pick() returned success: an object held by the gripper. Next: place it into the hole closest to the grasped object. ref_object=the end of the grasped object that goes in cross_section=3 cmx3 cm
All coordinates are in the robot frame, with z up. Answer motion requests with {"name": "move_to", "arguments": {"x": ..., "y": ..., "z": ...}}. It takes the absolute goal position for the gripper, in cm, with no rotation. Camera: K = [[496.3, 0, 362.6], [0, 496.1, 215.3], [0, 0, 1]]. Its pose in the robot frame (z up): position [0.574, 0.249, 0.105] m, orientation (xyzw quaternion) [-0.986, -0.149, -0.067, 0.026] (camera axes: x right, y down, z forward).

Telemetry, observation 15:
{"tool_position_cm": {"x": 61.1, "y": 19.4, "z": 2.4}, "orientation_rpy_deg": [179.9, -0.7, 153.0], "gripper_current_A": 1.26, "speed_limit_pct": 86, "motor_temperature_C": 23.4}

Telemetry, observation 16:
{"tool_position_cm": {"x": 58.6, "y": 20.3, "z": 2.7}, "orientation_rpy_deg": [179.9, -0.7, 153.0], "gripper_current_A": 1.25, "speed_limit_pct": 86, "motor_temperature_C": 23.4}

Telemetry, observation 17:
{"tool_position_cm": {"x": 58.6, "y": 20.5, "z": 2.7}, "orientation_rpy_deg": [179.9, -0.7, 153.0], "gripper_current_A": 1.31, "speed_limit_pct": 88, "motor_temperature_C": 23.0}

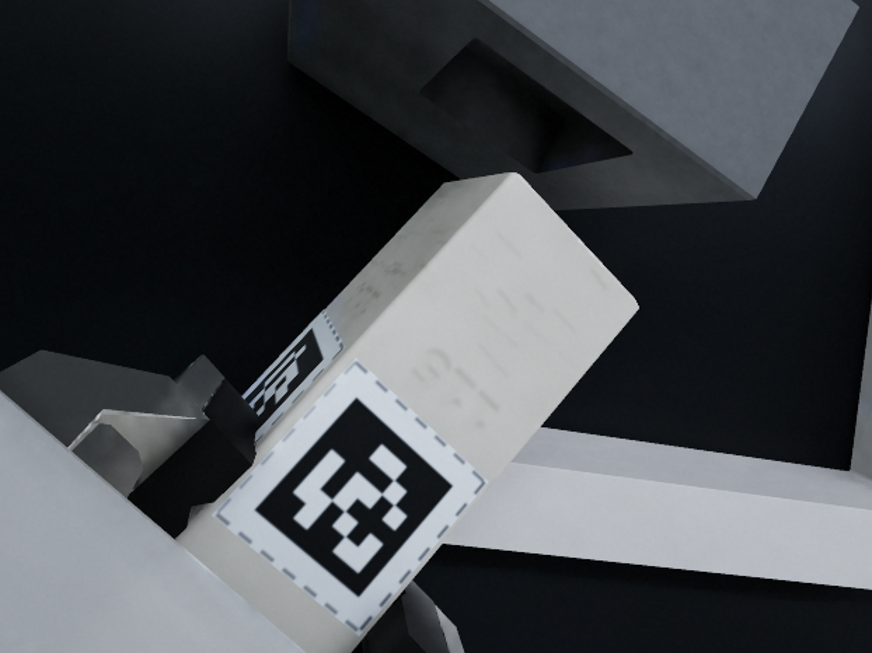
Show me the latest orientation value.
[179.9, -0.7, 153.0]
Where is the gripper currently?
{"x": 58.6, "y": 20.5, "z": 2.7}
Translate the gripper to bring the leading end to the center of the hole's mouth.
{"name": "move_to", "arguments": {"x": 57.7, "y": 22.5, "z": 2.5}}
